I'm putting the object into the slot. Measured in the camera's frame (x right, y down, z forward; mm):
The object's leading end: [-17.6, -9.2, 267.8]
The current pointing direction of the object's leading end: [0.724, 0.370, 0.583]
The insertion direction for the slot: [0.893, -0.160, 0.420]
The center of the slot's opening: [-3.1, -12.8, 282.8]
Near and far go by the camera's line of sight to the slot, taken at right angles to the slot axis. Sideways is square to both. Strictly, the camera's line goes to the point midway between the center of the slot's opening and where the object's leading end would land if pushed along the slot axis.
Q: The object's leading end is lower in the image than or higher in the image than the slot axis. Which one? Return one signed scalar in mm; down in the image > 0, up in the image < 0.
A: 0.6
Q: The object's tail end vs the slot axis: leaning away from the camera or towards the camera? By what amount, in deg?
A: 16° towards
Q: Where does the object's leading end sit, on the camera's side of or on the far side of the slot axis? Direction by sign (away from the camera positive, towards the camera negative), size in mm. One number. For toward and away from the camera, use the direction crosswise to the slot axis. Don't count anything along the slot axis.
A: -7.3
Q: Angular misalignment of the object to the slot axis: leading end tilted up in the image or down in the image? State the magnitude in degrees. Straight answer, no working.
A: 30° down
